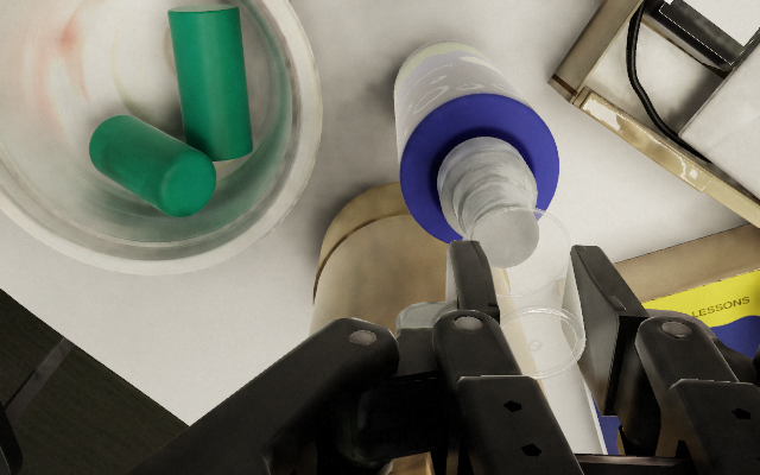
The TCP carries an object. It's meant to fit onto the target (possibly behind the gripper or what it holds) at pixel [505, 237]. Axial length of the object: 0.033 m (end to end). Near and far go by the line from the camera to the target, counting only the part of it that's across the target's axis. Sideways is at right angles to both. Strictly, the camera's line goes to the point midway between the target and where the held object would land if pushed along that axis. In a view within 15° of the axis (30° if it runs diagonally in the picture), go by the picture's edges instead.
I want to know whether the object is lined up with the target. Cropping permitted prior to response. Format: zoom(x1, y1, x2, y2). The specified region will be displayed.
zoom(370, 140, 600, 370)
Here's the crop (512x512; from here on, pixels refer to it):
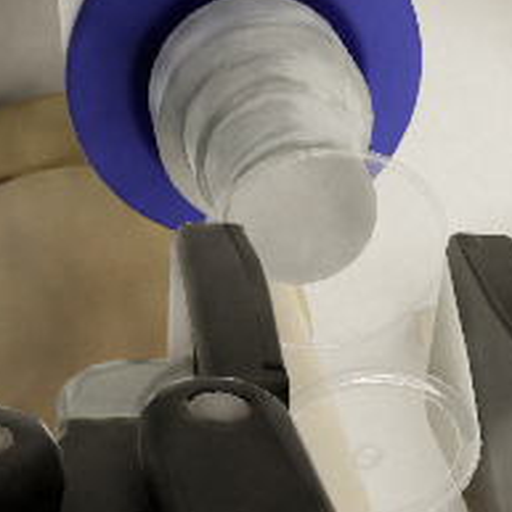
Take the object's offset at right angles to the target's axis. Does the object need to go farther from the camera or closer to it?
Closer to the camera, by 3 mm.
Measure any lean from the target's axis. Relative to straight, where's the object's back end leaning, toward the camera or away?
It's leaning away from the camera.
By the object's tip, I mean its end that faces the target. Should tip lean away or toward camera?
away
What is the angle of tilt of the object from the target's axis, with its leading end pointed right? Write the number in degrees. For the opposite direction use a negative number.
6
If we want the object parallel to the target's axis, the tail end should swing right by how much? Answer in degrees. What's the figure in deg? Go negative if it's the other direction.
6
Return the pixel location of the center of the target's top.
x=300, y=215
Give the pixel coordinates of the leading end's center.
x=322, y=251
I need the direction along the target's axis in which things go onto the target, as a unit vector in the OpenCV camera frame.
[0.00, -0.38, 0.93]
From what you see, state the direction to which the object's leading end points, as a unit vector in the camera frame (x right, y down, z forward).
[0.02, -0.57, 0.82]
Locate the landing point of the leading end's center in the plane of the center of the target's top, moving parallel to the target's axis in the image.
x=315, y=235
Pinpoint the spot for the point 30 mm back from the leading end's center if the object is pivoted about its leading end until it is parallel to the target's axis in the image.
x=375, y=378
